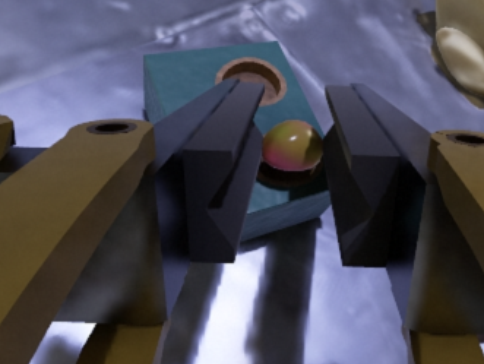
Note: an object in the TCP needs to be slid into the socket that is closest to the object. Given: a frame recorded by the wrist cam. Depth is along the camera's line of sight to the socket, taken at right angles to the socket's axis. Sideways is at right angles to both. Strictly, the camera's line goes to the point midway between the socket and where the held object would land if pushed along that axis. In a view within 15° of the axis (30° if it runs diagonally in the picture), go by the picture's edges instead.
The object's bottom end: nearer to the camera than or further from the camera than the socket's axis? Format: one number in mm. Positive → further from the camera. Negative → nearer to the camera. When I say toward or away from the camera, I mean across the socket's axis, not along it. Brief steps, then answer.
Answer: Lower end at (290, 151), socket at (285, 158)
Gap along the axis ≈ 9.1 mm
Pushed straight in, it lands at (282, 164)
Its miss has a component of 7.0 px nearer to the camera
Scale that way ≈ 2.48 px/mm
Offset = 7.0 / 2.48 = 2.8 mm
So: -2.8
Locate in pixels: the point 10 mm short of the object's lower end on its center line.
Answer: (299, 134)
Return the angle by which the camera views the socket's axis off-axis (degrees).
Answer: 34°
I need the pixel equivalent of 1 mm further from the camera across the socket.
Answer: 2.5
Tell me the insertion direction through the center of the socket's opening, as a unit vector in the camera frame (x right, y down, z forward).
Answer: [-0.29, 0.45, 0.84]
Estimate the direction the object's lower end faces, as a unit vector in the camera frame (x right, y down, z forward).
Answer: [-0.28, 0.46, 0.84]
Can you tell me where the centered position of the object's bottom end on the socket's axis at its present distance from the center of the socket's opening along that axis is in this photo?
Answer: (293, 145)
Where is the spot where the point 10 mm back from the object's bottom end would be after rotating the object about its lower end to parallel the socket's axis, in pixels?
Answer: (299, 134)
